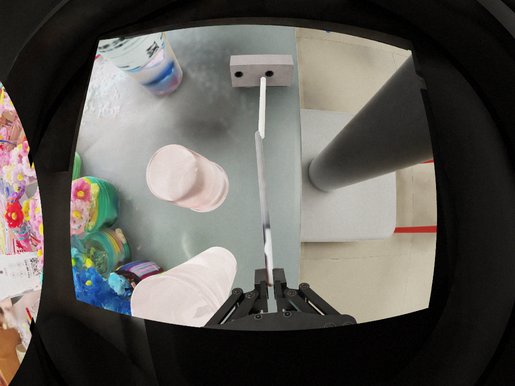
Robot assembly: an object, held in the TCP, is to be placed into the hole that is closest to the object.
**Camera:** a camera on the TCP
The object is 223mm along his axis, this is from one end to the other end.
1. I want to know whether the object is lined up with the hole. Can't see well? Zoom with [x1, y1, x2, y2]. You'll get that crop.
[220, 30, 320, 130]
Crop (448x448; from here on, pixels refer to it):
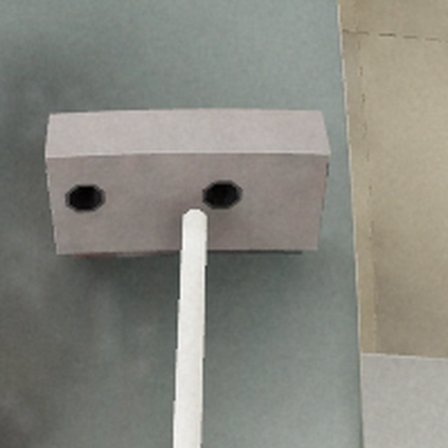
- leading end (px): (194, 213)
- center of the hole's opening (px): (222, 195)
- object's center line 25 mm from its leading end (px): (198, 274)
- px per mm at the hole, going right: 3.8
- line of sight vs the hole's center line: 38.2 degrees
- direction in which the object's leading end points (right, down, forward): [-0.03, -0.92, 0.39]
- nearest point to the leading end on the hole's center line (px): (222, 201)
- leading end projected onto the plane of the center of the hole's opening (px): (194, 206)
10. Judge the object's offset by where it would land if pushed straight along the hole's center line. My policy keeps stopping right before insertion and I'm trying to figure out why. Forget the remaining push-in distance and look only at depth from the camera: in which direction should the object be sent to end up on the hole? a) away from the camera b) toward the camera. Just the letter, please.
b
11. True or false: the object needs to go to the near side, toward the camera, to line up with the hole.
True
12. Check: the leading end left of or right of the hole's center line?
left
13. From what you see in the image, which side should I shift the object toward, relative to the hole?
The right
